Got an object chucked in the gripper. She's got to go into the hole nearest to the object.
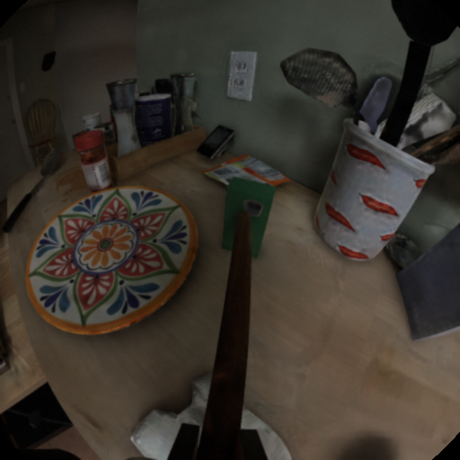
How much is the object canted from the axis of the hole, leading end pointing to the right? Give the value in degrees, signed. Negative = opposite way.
-8
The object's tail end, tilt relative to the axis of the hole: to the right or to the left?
right
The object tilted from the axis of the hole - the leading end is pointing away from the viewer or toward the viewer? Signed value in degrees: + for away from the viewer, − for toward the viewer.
13
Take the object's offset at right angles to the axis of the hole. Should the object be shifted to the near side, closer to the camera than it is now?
Yes
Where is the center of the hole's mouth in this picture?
(252, 208)
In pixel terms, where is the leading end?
(243, 216)
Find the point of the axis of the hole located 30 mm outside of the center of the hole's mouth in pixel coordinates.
(246, 225)
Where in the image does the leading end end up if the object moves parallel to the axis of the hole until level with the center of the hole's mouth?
(245, 211)
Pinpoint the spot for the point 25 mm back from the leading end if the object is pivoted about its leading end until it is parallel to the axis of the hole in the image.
(237, 231)
